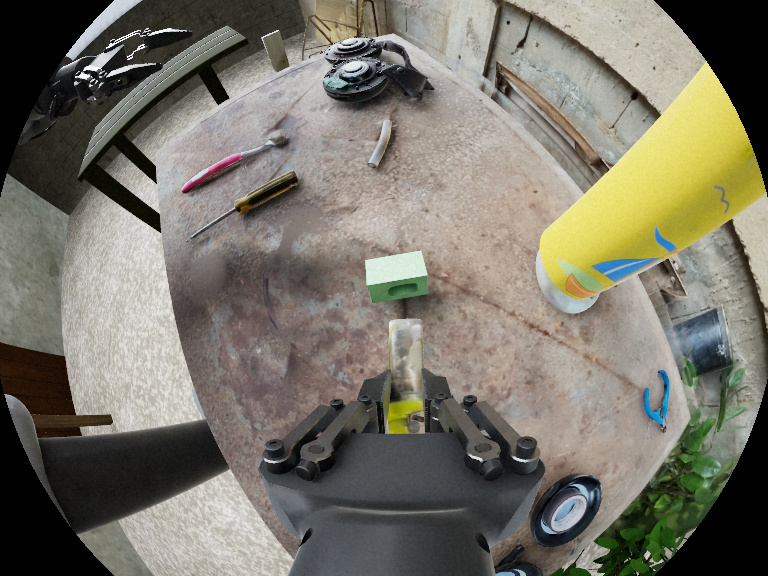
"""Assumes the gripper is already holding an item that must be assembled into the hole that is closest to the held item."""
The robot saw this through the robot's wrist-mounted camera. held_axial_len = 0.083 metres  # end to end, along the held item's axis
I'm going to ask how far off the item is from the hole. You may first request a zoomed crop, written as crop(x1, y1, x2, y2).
crop(260, 250, 500, 490)
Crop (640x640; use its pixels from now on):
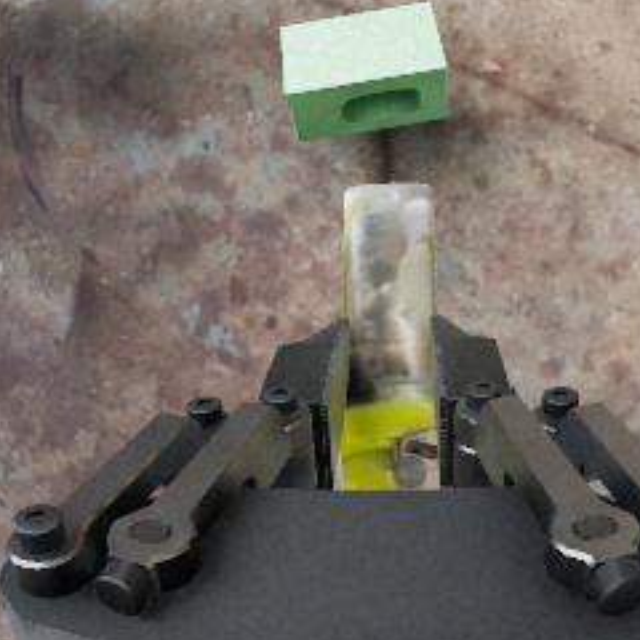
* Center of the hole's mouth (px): (382, 106)
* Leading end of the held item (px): (387, 191)
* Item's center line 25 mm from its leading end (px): (389, 274)
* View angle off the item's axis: 60.9°
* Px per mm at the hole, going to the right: 3.3
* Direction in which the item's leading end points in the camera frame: [0.01, -0.81, 0.59]
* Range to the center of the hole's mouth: 22.1 cm
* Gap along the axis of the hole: 0.0305 m
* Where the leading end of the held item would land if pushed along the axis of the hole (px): (374, 108)

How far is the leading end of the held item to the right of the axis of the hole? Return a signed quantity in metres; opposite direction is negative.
-0.0025

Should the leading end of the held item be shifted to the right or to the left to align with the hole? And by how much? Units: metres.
0.0025 m right

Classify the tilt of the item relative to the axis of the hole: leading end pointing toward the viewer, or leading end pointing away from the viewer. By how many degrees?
3.3° toward

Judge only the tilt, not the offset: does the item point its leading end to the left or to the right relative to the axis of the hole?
Right

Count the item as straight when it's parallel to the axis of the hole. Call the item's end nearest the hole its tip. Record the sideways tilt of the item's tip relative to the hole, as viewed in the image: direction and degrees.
Right, 6.0°

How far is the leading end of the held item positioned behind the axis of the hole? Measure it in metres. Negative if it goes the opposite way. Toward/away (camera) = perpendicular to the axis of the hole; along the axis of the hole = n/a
0.0002
